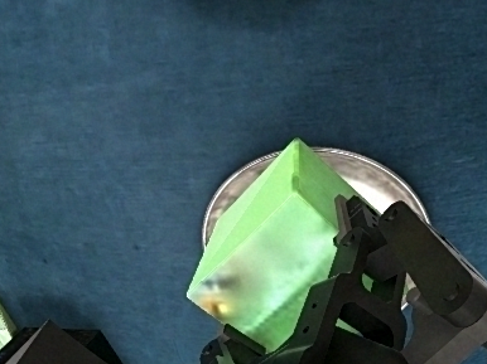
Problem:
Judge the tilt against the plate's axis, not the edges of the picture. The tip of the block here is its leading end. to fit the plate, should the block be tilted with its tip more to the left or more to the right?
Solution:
right
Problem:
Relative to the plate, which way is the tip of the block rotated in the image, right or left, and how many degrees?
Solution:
Left, 7 degrees
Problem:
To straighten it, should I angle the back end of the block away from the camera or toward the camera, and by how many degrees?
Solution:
Away from the camera, 2 degrees
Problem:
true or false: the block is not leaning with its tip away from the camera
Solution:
false
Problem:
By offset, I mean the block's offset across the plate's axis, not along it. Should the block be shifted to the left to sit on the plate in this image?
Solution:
No
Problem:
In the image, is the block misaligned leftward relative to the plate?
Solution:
Yes
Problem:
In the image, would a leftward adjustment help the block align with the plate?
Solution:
No
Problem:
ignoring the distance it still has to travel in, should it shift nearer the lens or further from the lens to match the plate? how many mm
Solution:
further from the lens, 27.5 mm
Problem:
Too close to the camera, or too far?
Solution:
Too close.
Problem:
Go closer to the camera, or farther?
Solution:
Farther.
